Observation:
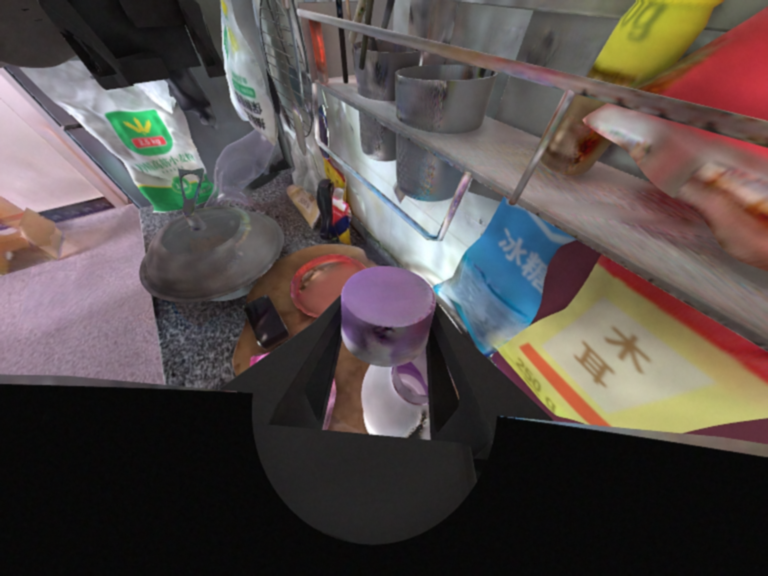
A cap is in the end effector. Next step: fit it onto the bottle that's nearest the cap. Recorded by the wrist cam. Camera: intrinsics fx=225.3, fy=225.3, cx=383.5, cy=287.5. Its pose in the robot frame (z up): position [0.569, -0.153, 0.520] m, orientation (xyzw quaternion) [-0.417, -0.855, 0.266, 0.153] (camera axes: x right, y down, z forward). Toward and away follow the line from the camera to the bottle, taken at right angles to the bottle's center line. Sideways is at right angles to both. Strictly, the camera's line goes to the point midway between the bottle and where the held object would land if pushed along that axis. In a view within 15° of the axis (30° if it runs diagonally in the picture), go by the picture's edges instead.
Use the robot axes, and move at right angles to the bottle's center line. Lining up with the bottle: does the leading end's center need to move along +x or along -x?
-x

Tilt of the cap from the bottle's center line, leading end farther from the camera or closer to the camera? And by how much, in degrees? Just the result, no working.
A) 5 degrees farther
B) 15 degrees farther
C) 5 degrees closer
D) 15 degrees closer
D

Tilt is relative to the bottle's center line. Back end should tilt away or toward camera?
toward

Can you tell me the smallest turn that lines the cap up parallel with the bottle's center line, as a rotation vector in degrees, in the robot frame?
[-8, 13, 0]

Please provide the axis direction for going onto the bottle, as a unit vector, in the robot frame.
[0.00, 0.00, -1.00]

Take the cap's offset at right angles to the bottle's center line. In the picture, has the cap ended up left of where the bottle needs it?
Yes

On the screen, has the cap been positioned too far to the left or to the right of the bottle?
It has been positioned too far to the left.

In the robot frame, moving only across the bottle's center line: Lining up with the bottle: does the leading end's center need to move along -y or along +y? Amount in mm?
27.9 mm +y

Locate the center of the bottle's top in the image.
[423, 366]

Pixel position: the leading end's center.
[385, 328]

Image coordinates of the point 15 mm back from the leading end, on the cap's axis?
[387, 309]

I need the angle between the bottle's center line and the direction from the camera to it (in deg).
20

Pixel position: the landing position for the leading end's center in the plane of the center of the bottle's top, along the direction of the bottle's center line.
[382, 358]
